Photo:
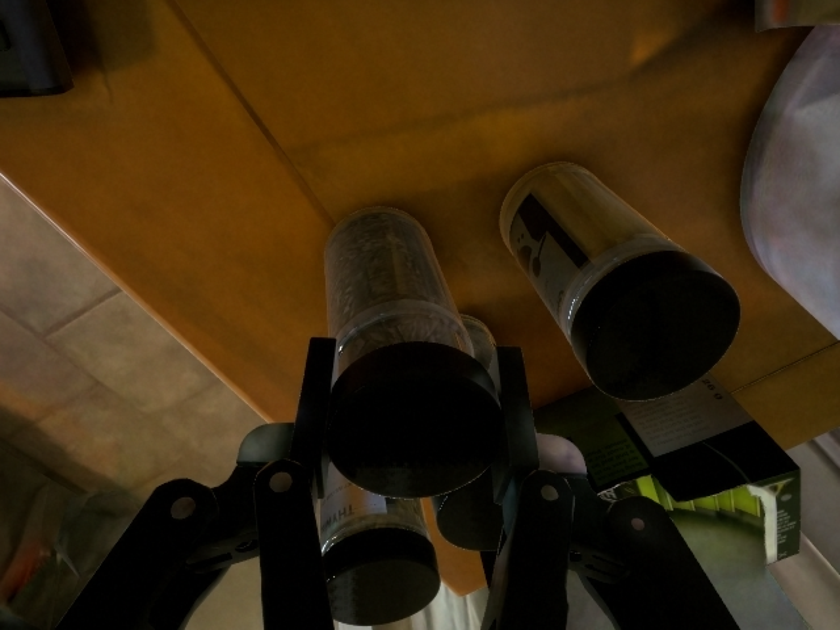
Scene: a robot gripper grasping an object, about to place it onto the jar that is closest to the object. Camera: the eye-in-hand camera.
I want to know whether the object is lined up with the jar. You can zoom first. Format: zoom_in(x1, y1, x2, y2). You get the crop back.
zoom_in(260, 220, 510, 470)
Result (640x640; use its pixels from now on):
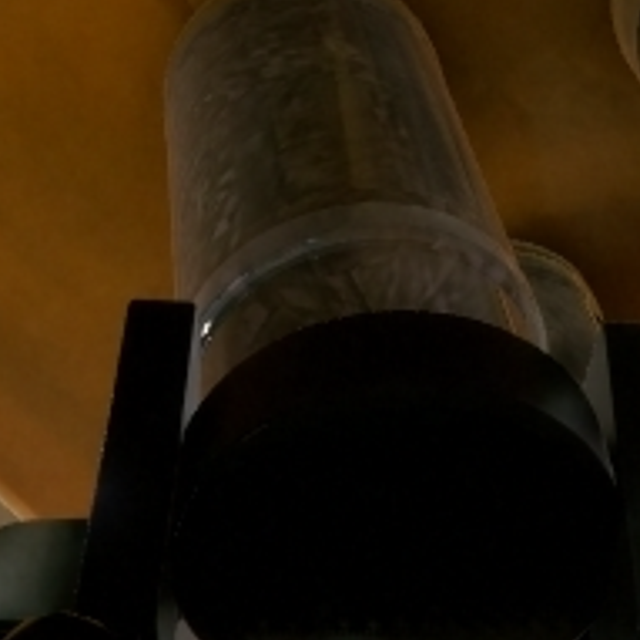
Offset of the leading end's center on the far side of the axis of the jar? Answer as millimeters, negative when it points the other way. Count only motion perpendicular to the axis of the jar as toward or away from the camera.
-2.4
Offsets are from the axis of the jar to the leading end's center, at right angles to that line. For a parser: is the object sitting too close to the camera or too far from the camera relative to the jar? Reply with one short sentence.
It is too close to the camera.
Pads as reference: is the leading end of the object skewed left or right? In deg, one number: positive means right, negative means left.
-3
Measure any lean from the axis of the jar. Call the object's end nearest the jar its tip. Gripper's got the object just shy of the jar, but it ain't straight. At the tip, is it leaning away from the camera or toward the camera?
Away
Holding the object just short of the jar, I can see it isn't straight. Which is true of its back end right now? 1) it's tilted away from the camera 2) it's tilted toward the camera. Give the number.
2
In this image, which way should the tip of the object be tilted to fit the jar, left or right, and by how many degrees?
Left, 5 degrees
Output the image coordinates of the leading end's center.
(391, 483)
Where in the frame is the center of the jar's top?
(367, 389)
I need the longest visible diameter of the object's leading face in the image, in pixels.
431 px
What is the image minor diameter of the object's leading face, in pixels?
320 px
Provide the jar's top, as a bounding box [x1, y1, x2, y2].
[179, 233, 549, 525]
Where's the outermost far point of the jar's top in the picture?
(396, 519)
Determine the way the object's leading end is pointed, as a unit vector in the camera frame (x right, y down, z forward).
[-0.08, -0.55, 0.83]
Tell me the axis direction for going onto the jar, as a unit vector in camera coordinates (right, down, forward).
[-0.17, -0.56, 0.81]
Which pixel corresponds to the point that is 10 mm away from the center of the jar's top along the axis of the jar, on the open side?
(380, 447)
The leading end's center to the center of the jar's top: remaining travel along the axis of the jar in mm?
18.0 mm
